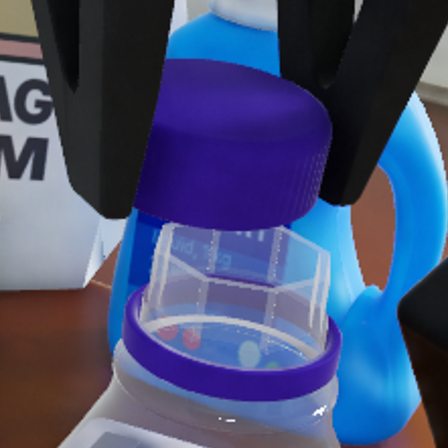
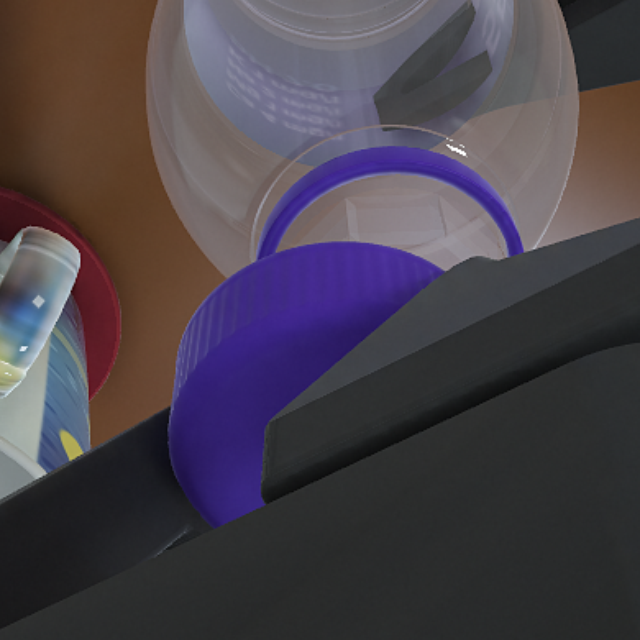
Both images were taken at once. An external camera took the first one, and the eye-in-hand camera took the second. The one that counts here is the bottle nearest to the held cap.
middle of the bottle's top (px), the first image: [244, 250]
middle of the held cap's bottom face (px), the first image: [206, 176]
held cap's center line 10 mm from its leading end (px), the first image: [218, 107]
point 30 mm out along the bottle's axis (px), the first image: [279, 30]
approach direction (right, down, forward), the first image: [-0.15, 0.97, 0.19]
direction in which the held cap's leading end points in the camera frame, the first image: [-0.16, 0.94, 0.30]
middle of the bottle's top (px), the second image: [398, 333]
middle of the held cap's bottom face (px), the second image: [337, 372]
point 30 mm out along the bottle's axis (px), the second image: [428, 526]
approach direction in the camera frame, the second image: [-0.10, -0.50, 0.86]
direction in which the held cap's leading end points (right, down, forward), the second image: [-0.12, -0.59, 0.80]
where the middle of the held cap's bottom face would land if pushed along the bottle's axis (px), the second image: [334, 325]
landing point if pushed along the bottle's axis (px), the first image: [197, 239]

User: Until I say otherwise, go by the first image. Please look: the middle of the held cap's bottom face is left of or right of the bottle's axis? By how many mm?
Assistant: 6.4 mm left

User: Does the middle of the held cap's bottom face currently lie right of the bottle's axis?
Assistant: no

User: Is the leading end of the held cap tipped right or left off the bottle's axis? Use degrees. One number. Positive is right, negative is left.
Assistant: -1.0

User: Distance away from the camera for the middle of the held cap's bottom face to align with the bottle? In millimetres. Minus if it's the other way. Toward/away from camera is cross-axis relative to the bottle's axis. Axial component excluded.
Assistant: -1.4

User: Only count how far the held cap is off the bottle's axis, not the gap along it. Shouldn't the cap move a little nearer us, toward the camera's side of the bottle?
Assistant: Yes

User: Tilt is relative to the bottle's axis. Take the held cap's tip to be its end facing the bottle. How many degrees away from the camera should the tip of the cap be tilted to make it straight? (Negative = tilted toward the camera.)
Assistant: -6.5°

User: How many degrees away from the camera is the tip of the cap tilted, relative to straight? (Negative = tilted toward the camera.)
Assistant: 6.5°

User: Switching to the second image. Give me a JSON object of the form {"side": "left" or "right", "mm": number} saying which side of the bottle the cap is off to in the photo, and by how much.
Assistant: {"side": "left", "mm": 6.3}

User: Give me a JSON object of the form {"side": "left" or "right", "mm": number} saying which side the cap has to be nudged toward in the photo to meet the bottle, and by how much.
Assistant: {"side": "right", "mm": 6.3}
